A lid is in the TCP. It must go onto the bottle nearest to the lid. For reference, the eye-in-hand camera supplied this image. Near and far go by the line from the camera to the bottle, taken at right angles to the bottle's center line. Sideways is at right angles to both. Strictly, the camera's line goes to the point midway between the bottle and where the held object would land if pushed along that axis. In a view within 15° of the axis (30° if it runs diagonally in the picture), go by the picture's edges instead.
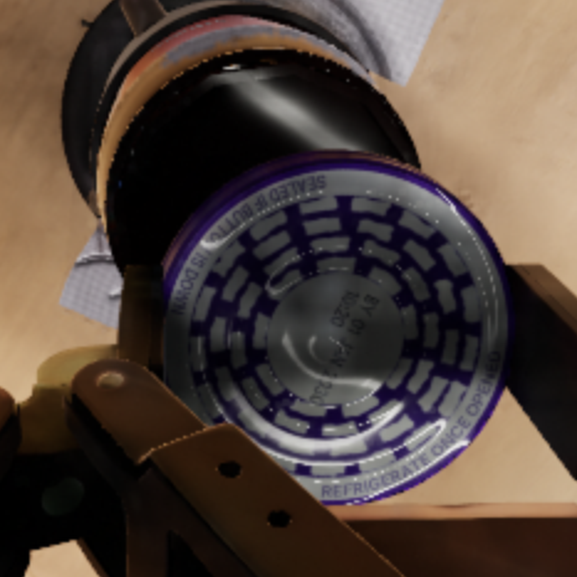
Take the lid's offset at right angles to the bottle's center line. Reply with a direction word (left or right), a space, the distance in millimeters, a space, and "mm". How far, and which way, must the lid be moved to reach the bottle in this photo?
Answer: left 0.9 mm

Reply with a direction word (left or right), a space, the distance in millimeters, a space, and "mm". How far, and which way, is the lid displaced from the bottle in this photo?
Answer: right 0.9 mm

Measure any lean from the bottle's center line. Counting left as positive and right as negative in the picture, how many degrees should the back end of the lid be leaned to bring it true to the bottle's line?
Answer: 2°

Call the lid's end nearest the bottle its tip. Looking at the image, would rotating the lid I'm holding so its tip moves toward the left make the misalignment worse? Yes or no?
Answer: Yes

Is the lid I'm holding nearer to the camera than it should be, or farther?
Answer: It's farther than it should be.

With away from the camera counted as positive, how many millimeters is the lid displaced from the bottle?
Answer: 20.8 mm

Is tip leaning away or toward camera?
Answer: away
